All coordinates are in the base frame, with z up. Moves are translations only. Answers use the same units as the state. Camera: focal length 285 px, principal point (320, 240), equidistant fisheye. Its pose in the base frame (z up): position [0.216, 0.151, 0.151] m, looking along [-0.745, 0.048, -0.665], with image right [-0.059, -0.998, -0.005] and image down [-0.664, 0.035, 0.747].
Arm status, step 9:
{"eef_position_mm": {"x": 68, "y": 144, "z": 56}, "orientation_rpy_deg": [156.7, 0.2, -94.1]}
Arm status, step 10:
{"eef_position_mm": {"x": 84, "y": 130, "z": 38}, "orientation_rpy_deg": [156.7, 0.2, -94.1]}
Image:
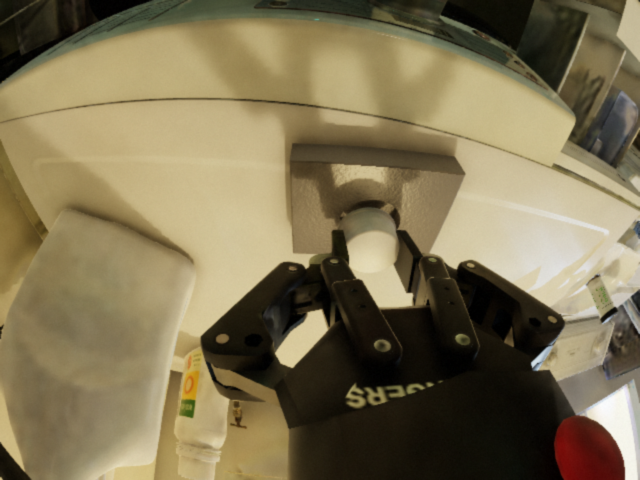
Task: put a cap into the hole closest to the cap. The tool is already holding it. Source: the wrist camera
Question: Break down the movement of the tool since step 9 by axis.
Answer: {"x": 16, "y": -14, "z": -18}

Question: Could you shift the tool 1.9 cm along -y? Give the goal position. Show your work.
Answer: Now at {"x": 84, "y": 130, "z": 38}
Move by {"x": 0, "y": -19, "z": 0}
x: 84 + 0 = 84
y: 130 - 19 = 111
z: 38 + 0 = 38
=> {"x": 84, "y": 111, "z": 38}

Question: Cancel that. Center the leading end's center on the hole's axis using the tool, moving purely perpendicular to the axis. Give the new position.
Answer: {"x": 85, "y": 127, "z": 38}

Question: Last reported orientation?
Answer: [156.7, 0.2, -94.1]
